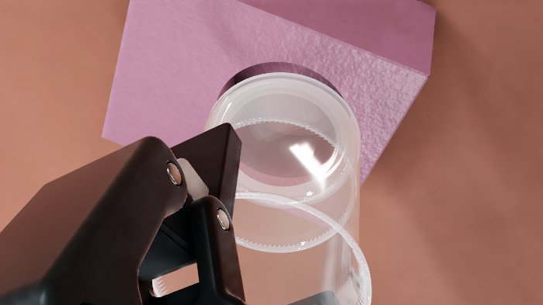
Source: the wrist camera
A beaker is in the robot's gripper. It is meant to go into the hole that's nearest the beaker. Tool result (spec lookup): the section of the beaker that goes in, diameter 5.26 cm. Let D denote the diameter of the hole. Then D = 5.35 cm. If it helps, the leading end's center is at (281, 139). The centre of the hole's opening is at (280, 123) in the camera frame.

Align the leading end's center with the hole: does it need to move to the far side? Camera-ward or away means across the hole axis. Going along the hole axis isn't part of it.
yes
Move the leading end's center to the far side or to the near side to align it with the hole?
far side
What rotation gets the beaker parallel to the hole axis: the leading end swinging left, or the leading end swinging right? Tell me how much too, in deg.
right, 5°
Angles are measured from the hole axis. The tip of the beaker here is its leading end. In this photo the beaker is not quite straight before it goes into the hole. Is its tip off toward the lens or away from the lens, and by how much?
Away from the lens, 5°
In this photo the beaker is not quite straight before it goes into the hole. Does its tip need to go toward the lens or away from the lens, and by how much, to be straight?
Toward the lens, 5°
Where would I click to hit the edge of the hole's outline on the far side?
(263, 173)
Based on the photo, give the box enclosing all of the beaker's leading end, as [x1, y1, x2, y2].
[206, 70, 359, 200]
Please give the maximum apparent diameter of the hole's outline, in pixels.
137 px
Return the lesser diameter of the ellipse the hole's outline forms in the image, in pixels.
113 px
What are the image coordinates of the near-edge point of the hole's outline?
(300, 65)
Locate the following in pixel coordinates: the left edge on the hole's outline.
(216, 102)
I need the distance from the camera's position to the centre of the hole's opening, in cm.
27.7 cm
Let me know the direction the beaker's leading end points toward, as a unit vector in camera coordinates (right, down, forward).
[0.22, -0.62, 0.75]
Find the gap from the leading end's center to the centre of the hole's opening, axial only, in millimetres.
32.0 mm
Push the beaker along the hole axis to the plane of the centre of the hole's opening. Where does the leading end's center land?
(297, 90)
